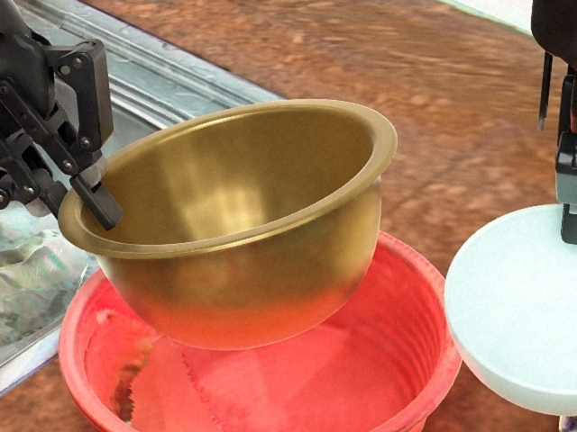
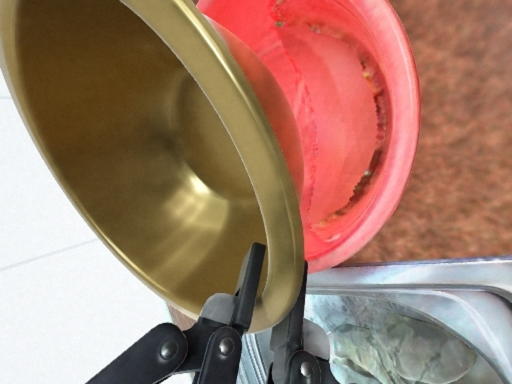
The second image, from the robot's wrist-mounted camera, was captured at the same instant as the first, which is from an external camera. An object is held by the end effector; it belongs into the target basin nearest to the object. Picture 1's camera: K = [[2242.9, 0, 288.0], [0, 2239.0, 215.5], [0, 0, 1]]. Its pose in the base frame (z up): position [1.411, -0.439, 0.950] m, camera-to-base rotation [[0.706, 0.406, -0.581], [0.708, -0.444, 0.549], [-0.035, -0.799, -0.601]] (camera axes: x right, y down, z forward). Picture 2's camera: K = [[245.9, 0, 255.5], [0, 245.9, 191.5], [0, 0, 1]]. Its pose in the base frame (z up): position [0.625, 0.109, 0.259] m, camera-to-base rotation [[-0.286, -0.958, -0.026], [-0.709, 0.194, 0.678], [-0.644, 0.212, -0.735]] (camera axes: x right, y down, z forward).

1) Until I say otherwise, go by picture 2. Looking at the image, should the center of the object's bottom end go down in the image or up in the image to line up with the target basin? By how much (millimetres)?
down, 1 mm
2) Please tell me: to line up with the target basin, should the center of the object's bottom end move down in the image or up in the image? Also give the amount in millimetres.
down, 1 mm
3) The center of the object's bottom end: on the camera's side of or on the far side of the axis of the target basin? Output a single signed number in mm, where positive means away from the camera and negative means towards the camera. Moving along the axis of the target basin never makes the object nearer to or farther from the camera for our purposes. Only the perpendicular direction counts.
1
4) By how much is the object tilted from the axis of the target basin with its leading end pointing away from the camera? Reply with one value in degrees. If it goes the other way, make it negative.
4.6
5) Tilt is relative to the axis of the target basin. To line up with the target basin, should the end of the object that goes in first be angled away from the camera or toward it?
toward
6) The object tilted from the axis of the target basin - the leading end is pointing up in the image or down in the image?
up
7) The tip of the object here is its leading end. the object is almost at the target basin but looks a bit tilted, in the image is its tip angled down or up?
its tip is angled up.
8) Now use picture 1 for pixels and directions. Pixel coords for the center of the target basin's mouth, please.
(261, 328)
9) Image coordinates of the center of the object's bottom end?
(262, 305)
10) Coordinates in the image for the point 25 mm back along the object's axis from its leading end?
(251, 267)
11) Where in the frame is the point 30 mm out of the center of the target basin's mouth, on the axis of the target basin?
(258, 288)
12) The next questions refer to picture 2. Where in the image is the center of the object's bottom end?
(226, 137)
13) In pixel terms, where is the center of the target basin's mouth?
(244, 137)
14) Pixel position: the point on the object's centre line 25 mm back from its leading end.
(204, 149)
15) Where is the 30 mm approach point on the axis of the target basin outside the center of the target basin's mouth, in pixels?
(216, 139)
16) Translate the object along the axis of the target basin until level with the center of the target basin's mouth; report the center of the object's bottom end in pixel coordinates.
(243, 136)
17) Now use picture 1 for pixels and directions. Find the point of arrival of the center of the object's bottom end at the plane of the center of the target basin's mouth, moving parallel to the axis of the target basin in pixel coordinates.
(263, 329)
